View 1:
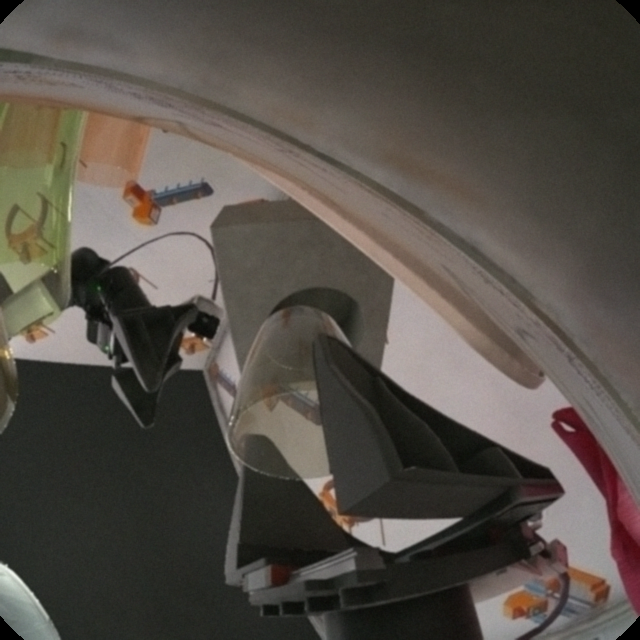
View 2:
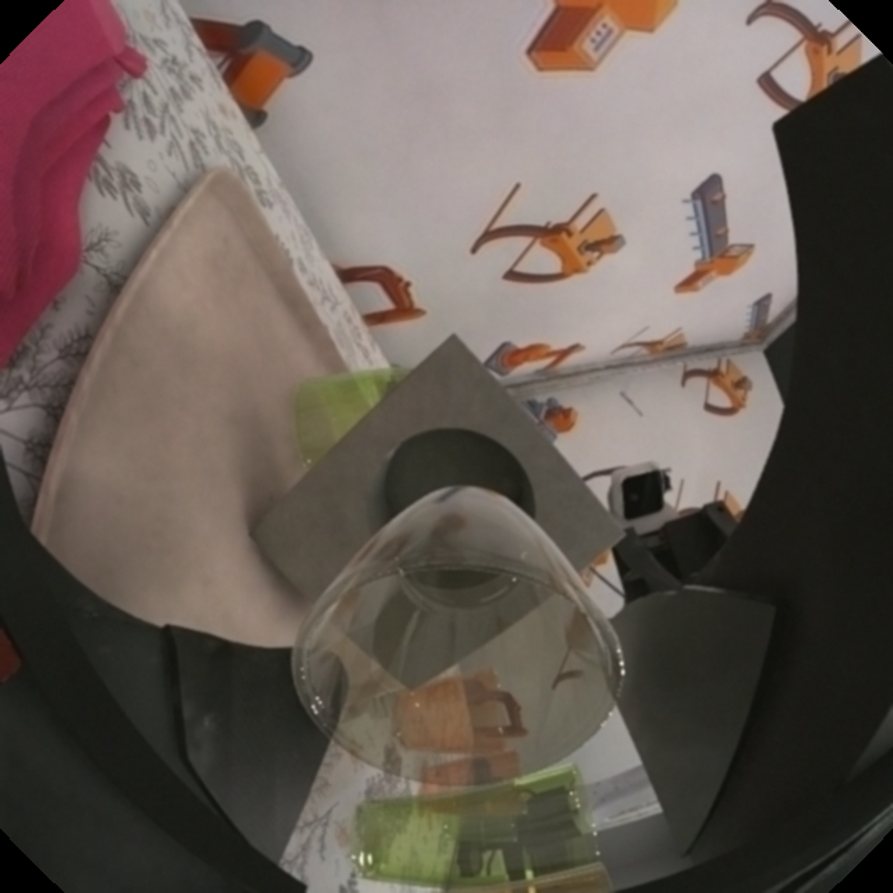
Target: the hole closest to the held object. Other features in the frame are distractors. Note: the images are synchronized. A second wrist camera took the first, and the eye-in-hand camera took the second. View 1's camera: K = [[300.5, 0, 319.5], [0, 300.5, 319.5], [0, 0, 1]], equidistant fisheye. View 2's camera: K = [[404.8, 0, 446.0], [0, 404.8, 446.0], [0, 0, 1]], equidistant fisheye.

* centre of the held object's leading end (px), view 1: [299, 341]
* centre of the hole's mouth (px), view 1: [316, 331]
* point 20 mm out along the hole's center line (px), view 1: [319, 350]
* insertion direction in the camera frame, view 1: [-0.13, -0.57, 0.81]
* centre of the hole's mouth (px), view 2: [450, 513]
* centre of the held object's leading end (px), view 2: [464, 551]
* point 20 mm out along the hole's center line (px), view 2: [447, 530]
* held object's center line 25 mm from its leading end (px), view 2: [462, 584]
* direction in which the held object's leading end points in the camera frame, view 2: [0.06, -0.20, 0.98]
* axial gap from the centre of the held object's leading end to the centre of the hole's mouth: 13 mm
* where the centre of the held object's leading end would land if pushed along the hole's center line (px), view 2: [464, 539]
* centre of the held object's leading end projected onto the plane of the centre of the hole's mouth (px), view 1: [298, 329]

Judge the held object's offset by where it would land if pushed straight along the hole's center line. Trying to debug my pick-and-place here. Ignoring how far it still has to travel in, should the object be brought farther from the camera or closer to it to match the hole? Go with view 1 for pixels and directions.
Farther

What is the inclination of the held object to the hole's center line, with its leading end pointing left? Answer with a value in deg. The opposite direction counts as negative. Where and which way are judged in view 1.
-2

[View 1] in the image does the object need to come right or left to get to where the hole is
right

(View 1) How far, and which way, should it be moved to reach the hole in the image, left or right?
12 mm right

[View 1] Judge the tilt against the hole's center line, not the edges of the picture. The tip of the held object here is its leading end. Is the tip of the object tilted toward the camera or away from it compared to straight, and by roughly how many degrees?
Away from the camera, 3°

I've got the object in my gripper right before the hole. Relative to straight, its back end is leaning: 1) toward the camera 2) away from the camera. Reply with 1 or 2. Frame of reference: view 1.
1

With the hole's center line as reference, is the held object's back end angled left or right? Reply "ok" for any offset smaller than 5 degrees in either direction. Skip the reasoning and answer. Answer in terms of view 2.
ok

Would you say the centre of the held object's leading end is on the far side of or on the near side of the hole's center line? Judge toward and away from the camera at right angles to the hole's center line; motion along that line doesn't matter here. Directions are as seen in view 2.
far side

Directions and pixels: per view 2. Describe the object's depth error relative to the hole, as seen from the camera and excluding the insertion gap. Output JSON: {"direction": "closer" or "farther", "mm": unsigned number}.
{"direction": "farther", "mm": 11}
